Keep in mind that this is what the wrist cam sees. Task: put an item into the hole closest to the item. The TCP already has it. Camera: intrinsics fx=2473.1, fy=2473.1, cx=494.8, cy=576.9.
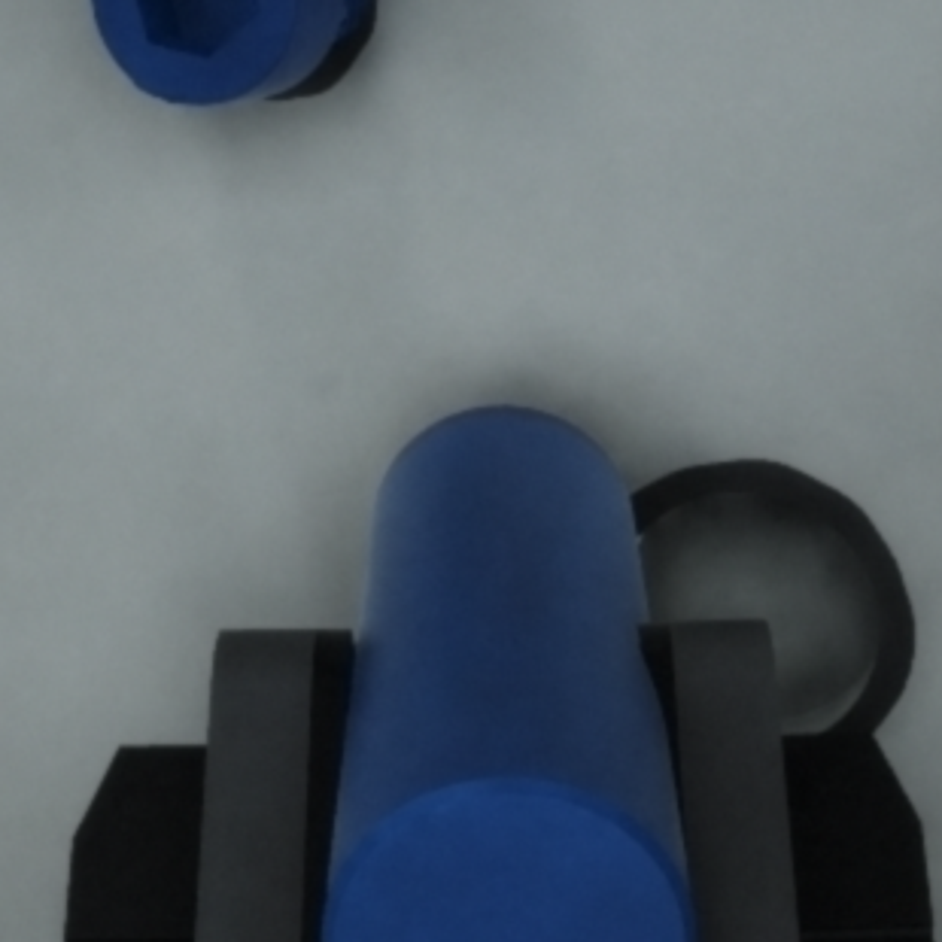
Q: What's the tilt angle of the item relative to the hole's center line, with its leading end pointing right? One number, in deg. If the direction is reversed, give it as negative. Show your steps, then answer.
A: Leading end at [503, 527]
30 mm back along its center line: [502, 742]
If it were straight, that would be at [362, 657]
The difference has a component of 134.4 px right
At about 19.42 px/mm, that's 134.4 / 19.42 = 6.9 mm
Its rear end leans asin(6.9 / 30) = 13° that way, so its leading end points left
=> -13

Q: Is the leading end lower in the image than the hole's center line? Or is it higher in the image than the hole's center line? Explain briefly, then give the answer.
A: Leading end at [503, 527], hole at [741, 625]
Gap along the axis ≈ 8.4 mm
Pushed straight in, it lands at [533, 499]
Its miss has a component of 114.5 px up in the image
Scale that way ≈ 15.15 px/mm
Offset = 114.5 / 15.15 = 7.6 mm
=> Higher

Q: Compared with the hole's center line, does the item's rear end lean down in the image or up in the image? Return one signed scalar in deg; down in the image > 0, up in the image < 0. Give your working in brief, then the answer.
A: Leading end at [503, 527]
30 mm back along its center line: [502, 742]
If it were straight, that would be at [362, 657]
The difference has a component of 81.5 px down in the image
At about 19.22 px/mm, that's 81.5 / 19.22 = 4.2 mm
Its rear end leans asin(4.2 / 30) = 8° that way, so its leading end points up in the image
=> +8

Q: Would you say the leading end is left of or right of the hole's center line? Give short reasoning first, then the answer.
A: Leading end at [503, 527], hole at [741, 625]
Gap along the axis ≈ 8.4 mm
Pushed straight in, it lands at [533, 499]
Its miss has a component of 210.4 px left
Scale that way ≈ 15.38 px/mm
Offset = 210.4 / 15.38 = 13.7 mm
=> Left
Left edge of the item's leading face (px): [372, 531]
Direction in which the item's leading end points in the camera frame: [0.00, -0.38, 0.93]
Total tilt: 16°
